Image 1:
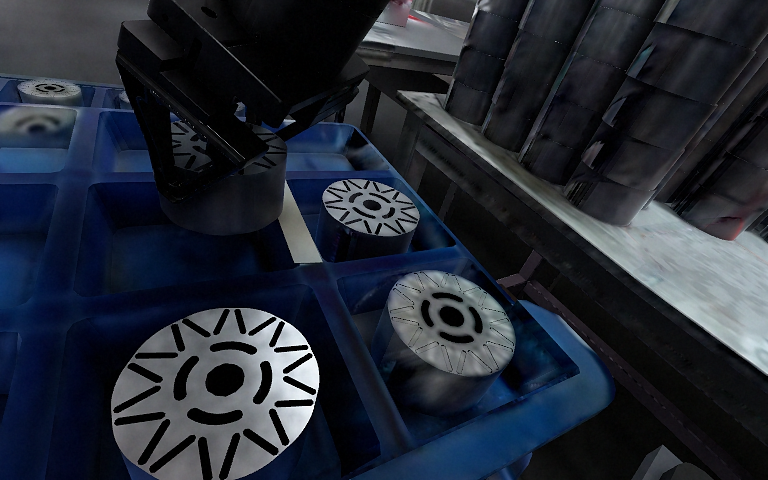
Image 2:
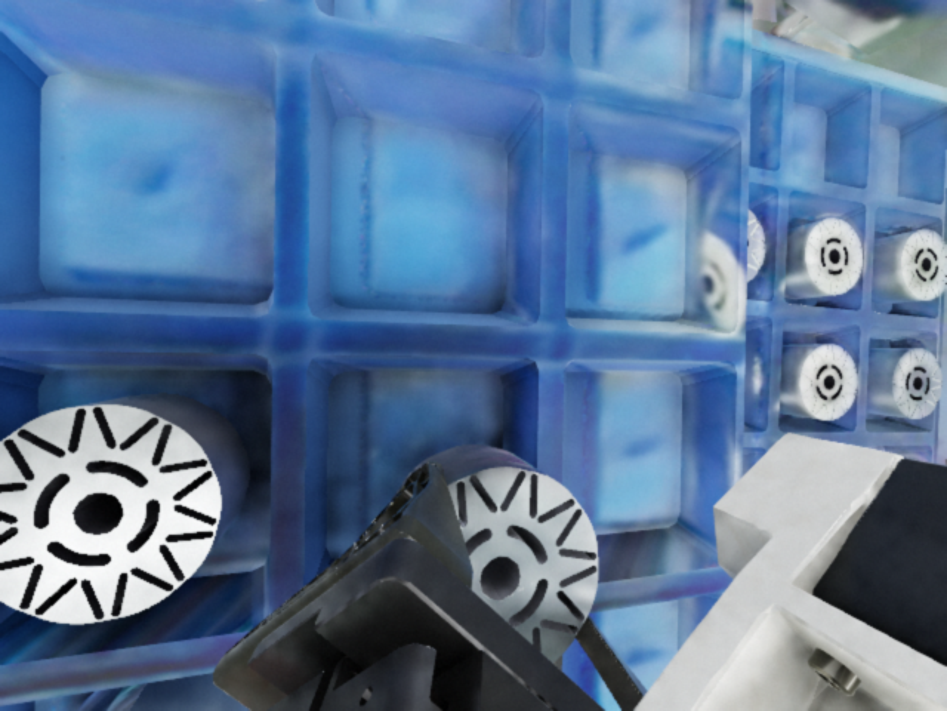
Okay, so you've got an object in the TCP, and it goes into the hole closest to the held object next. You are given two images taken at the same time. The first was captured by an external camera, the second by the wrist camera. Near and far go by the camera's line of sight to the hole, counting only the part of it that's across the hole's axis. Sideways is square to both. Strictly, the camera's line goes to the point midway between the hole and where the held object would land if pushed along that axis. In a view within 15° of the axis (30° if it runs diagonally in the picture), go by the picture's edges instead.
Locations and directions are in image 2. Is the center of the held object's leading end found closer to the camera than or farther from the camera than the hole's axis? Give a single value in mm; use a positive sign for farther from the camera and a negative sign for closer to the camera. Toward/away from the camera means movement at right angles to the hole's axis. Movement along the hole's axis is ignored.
27.4
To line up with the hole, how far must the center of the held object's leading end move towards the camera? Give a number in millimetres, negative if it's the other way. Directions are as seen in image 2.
27.4
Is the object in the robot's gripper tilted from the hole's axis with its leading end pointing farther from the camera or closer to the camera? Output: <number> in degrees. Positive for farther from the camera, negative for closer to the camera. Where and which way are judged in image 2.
1
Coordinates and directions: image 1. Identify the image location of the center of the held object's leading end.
(225, 199)
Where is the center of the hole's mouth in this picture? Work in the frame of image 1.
(192, 224)
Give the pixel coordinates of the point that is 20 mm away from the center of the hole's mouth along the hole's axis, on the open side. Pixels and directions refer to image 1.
(190, 196)
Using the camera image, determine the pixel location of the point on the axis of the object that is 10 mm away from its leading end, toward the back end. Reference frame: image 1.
(225, 187)
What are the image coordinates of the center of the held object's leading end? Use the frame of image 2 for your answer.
(470, 530)
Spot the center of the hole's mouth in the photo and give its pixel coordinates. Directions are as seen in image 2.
(429, 480)
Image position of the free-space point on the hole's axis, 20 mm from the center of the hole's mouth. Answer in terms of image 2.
(437, 495)
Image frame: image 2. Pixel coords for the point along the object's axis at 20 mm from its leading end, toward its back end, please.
(483, 551)
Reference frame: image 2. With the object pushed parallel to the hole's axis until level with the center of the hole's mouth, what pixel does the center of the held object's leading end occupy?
(468, 526)
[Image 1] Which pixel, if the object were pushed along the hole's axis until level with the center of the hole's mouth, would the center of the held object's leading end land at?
(225, 205)
